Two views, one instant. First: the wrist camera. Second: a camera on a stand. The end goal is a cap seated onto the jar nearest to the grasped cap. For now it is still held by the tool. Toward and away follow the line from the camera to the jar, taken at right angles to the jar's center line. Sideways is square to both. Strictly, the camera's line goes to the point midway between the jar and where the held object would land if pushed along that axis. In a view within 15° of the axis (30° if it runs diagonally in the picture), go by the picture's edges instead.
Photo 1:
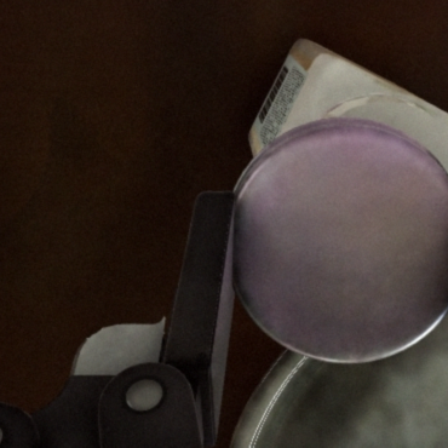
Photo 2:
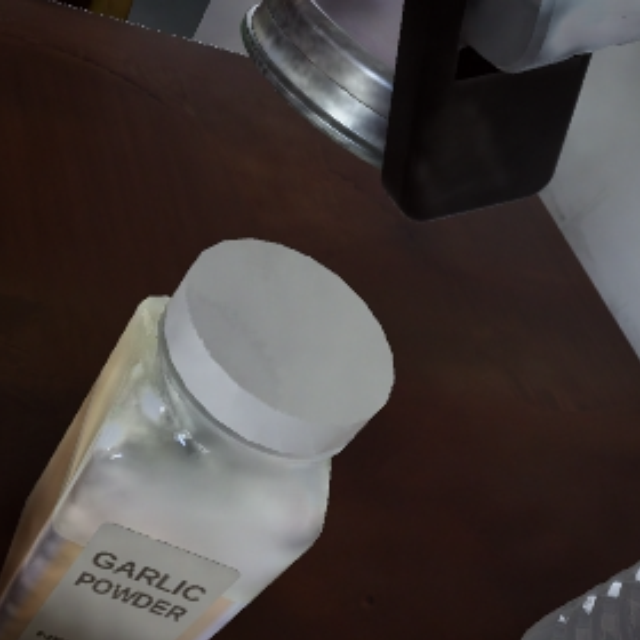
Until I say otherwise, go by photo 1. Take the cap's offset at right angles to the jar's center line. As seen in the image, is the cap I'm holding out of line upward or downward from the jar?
downward
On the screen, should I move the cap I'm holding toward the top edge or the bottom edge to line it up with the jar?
top
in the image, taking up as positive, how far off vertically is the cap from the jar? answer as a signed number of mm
-0.7 mm
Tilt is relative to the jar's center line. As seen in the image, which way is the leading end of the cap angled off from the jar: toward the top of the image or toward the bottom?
bottom
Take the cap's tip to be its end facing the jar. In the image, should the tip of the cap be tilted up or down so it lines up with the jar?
up
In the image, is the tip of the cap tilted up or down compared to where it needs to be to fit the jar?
down
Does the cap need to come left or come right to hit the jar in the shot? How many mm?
Right, 14.1 mm
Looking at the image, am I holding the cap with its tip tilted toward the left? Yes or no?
No
